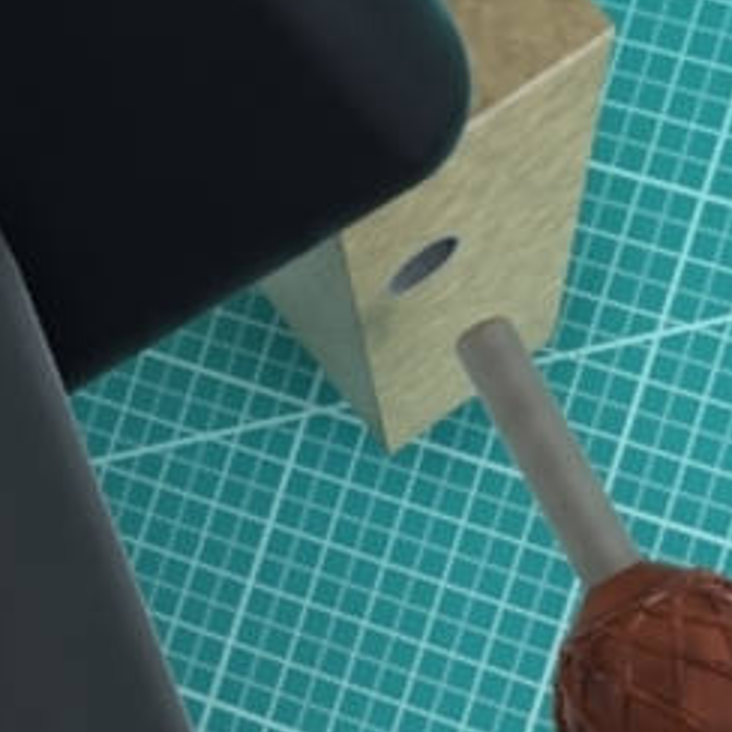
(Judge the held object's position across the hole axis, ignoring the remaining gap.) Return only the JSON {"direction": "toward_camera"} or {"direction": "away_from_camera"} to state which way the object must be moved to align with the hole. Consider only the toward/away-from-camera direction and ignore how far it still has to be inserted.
{"direction": "away_from_camera"}

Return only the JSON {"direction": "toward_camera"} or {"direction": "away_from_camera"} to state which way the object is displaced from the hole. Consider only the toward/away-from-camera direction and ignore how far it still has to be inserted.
{"direction": "toward_camera"}

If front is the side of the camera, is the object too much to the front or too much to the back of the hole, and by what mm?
Too much to the front, 3.8 mm.

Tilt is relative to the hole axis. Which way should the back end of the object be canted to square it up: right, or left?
It should be canted right.

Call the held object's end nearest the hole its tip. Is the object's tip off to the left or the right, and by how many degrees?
The right, 9°

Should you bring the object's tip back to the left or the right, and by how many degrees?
The left, 9°
